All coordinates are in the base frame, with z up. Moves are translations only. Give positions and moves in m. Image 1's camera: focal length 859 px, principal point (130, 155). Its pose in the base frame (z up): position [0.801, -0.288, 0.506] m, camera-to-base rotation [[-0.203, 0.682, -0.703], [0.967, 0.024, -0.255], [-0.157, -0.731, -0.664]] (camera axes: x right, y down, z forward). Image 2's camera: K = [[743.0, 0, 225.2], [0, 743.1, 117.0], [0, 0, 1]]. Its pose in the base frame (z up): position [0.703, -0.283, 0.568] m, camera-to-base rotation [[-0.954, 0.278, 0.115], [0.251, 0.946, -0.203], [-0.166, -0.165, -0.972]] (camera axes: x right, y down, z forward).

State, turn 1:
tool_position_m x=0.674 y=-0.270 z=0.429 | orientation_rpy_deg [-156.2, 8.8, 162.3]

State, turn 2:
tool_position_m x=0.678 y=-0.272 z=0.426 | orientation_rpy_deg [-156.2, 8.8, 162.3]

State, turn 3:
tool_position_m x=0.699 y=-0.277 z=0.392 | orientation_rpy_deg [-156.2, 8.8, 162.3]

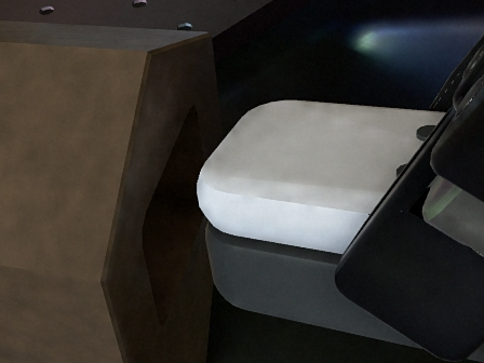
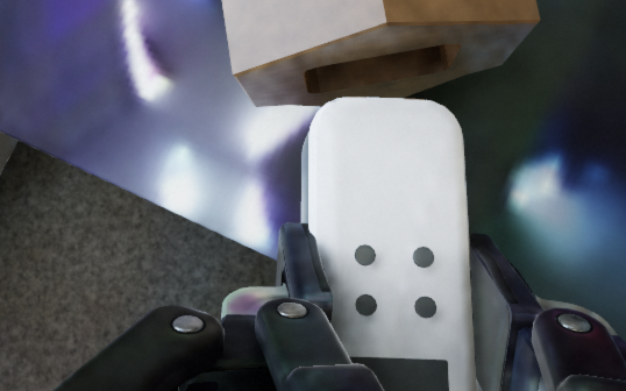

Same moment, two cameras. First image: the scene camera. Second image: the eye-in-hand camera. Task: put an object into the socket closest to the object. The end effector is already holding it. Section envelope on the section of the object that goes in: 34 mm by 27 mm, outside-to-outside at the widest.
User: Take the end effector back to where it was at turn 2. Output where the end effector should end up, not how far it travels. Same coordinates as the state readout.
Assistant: x=0.678 y=-0.272 z=0.426
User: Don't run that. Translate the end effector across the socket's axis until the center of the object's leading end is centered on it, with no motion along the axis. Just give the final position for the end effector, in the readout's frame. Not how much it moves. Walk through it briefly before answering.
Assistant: Now at x=0.699 y=-0.277 z=0.392
Move by x=-0.003 y=0.000 z=-0.010
x: 0.699 - 0.003 = 0.696
y: -0.277 + 0.000 = -0.277
z: 0.392 - 0.010 = 0.382
Answer: x=0.696 y=-0.277 z=0.382
